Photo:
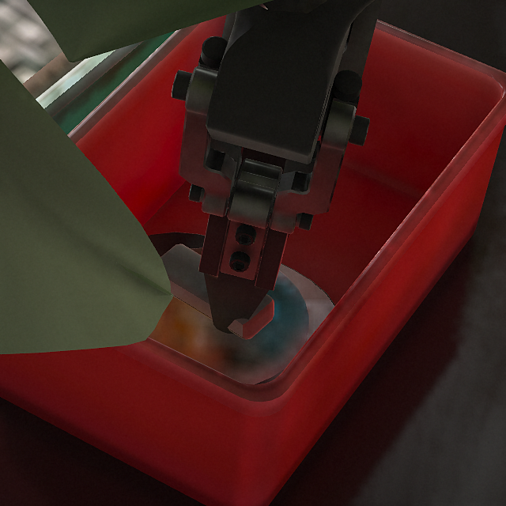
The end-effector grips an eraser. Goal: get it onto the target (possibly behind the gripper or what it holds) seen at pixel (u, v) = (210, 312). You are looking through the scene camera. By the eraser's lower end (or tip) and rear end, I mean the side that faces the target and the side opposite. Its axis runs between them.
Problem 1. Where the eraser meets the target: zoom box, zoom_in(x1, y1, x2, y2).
zoom_in(100, 230, 330, 460)
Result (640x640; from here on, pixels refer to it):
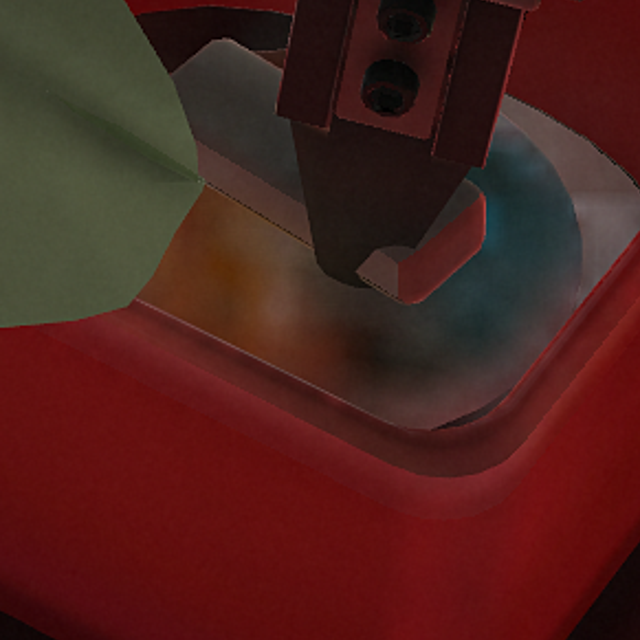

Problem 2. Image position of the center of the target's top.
[309, 228]

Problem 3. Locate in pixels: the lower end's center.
[314, 201]

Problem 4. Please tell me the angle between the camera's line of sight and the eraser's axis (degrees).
44 degrees

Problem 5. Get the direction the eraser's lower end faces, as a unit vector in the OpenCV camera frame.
[-0.01, 0.71, 0.70]

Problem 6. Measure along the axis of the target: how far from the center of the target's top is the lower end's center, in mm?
3.8 mm

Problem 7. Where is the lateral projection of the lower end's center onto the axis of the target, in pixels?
[310, 203]

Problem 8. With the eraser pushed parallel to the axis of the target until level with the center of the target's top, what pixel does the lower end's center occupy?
[313, 226]

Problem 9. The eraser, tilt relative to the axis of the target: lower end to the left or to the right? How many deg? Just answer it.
Right, 3 degrees

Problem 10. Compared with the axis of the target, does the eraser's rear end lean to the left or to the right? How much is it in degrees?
Left, 3 degrees

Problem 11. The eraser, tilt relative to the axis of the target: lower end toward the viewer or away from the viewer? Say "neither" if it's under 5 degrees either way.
neither
